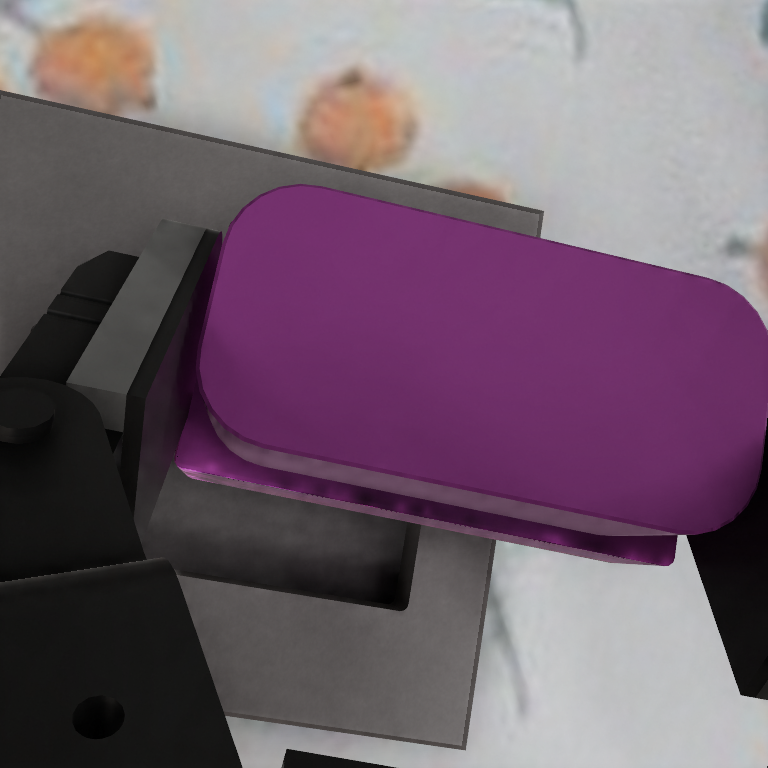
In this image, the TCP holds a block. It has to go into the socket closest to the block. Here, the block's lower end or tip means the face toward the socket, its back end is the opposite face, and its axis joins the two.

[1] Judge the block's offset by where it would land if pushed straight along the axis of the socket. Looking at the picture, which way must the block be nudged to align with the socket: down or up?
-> Down

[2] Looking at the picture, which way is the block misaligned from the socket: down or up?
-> Up

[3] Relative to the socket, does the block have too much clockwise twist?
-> Yes.

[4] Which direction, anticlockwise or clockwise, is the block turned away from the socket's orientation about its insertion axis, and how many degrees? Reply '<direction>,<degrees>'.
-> clockwise,2

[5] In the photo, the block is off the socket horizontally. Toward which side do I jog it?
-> The left side

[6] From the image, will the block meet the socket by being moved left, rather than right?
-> Yes
